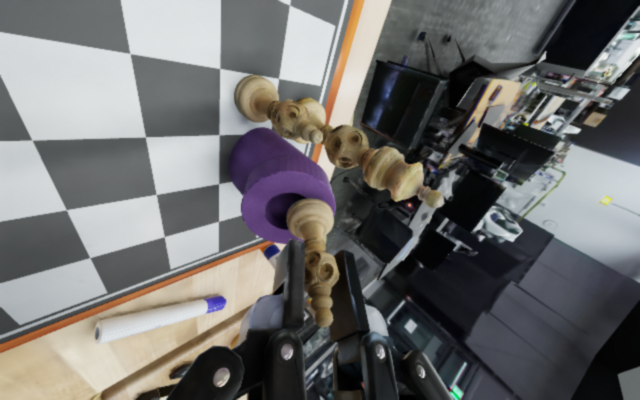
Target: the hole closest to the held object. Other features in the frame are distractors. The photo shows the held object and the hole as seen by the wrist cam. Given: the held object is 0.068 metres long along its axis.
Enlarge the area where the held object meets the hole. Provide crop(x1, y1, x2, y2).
crop(240, 170, 440, 370)
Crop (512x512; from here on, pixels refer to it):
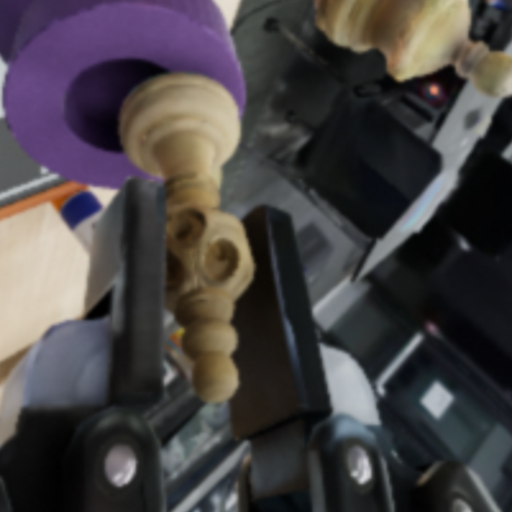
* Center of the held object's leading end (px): (178, 115)
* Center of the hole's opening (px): (127, 109)
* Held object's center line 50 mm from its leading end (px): (199, 292)
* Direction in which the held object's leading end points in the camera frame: [-0.11, -0.58, 0.81]
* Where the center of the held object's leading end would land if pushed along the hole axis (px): (178, 110)
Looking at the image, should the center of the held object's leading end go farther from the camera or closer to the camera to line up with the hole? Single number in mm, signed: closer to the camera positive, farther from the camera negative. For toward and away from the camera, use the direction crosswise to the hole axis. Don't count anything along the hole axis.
2
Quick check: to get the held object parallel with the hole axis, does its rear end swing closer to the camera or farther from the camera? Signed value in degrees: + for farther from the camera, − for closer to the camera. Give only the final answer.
1
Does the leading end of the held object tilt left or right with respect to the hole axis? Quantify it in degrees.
0°
